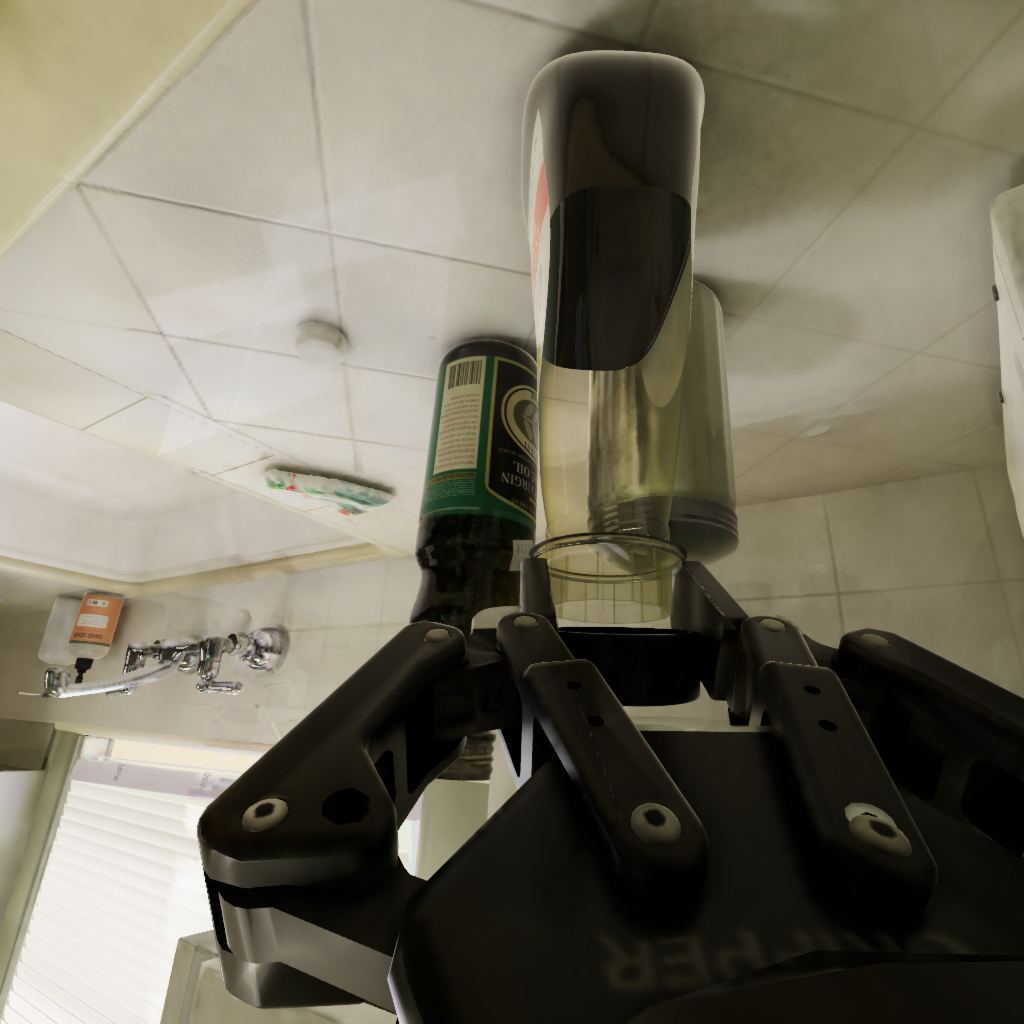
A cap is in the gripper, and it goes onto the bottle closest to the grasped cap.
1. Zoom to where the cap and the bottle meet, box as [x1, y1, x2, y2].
[490, 460, 770, 740]
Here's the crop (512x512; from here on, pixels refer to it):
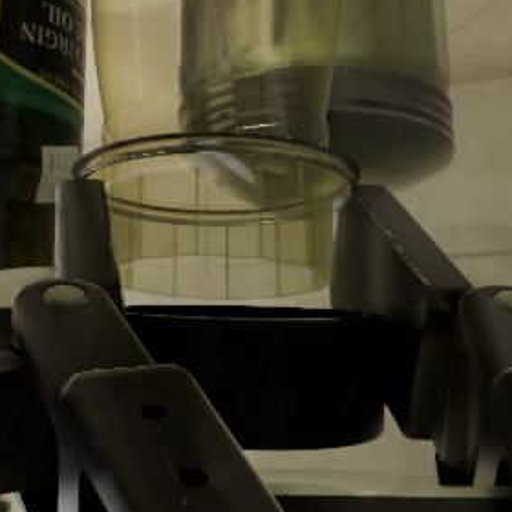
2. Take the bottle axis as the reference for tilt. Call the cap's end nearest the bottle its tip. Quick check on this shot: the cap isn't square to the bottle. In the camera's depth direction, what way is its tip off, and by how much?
Toward the camera, 12°
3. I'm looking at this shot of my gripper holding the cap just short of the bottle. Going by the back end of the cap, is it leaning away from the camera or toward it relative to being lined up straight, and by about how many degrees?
Away from the camera, 12°
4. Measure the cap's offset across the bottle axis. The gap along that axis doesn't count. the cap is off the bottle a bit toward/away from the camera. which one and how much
toward, 4.7 mm
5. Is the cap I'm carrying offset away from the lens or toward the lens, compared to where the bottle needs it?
It's offset toward the lens.
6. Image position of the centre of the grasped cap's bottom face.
[235, 310]
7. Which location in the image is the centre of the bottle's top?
[213, 279]
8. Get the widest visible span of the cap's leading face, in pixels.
291
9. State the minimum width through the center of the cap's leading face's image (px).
15
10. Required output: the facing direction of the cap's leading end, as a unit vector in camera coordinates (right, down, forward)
[0.02, -0.99, 0.15]
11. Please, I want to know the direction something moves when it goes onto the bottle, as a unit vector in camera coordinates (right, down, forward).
[0.05, -0.93, 0.35]
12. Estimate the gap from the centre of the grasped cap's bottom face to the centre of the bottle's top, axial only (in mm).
5.3
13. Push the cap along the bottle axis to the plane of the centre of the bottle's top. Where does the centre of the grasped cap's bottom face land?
[235, 273]
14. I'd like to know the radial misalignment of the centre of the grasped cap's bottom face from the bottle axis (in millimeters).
5.7
